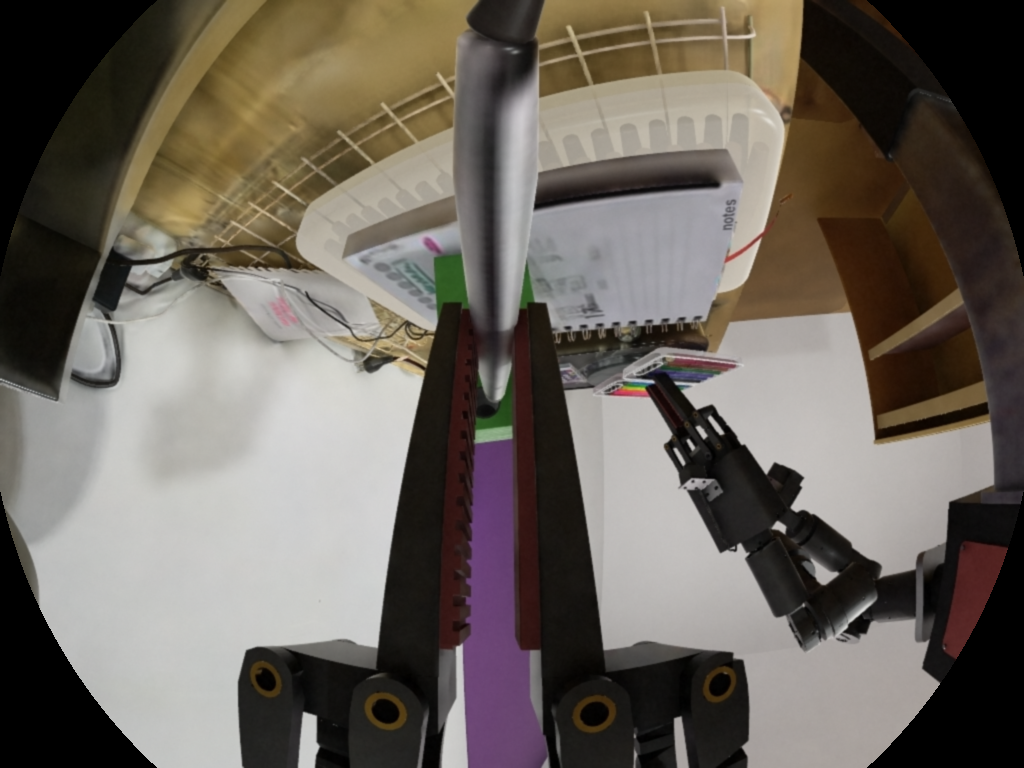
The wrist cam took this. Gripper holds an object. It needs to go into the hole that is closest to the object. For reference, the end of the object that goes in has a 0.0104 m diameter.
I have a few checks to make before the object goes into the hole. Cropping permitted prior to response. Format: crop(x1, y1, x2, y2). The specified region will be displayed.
crop(440, 350, 540, 450)
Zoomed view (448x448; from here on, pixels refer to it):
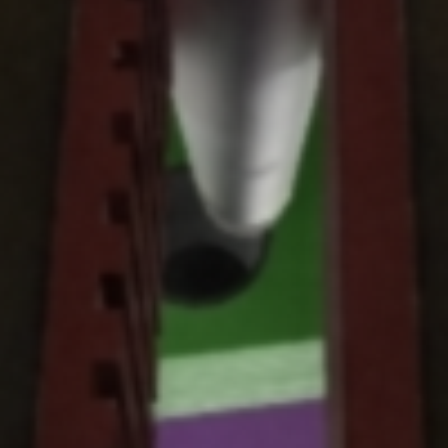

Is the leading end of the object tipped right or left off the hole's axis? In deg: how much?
right, 1 degree
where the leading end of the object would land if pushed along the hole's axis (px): (243, 216)
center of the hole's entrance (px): (196, 234)
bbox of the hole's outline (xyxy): [130, 170, 262, 299]
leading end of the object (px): (244, 199)
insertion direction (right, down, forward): [-0.06, 0.25, 0.97]

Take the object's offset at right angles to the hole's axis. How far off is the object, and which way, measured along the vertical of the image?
2 mm toward the top

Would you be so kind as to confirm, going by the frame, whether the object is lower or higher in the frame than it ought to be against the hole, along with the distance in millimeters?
Higher, 2 mm

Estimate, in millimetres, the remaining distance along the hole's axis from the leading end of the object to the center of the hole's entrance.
Unclear when looking along the axis: probably 4 to 20 mm. A side view would help.
